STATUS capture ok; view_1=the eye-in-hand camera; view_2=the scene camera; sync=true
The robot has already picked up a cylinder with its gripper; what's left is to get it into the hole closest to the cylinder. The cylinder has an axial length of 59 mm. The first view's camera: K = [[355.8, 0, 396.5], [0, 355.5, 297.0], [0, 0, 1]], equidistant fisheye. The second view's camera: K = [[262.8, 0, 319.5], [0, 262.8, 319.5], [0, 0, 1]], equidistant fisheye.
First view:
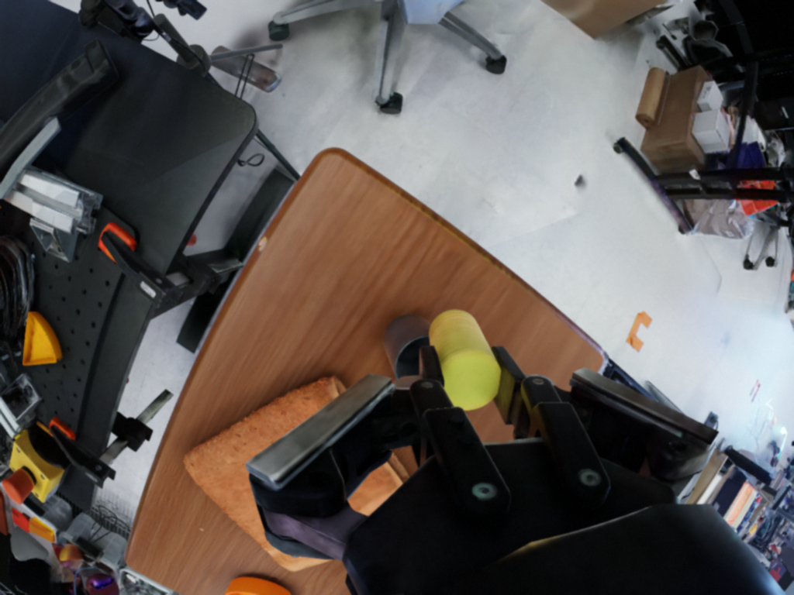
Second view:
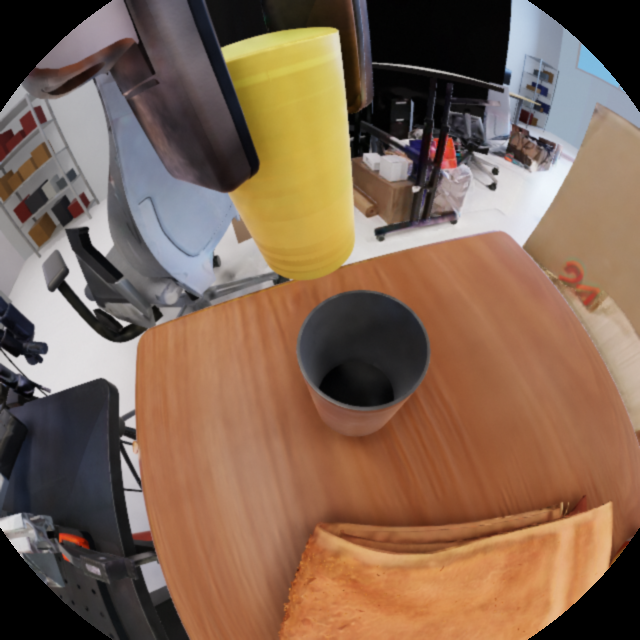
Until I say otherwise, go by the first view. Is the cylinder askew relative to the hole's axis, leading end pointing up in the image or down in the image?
up
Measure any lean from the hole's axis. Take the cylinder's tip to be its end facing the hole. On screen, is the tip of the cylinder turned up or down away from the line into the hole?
up
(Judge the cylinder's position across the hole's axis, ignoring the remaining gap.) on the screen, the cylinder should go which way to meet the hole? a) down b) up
a
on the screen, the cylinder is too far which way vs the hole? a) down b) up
b
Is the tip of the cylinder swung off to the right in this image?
Yes.
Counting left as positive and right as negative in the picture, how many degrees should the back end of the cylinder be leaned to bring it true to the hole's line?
-11°
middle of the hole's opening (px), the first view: [427, 366]
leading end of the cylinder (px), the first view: [454, 333]
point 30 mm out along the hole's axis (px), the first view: [439, 385]
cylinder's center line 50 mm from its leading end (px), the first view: [466, 372]
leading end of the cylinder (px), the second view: [307, 240]
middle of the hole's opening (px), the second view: [364, 343]
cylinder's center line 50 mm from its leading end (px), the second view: [262, 85]
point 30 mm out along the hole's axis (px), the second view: [372, 280]
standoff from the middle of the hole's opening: 0.021 m
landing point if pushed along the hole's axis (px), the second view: [314, 284]
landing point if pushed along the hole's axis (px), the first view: [443, 324]
